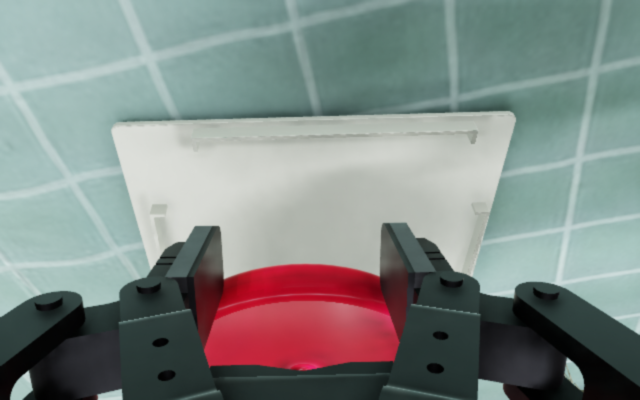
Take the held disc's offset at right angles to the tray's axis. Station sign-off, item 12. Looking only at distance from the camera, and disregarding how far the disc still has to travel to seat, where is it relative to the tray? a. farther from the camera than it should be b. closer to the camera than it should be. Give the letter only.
a
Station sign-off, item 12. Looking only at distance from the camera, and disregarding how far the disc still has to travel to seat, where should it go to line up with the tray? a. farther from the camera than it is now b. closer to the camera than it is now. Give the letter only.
b
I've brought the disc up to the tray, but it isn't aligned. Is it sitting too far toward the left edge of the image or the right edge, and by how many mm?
The left edge, 7 mm
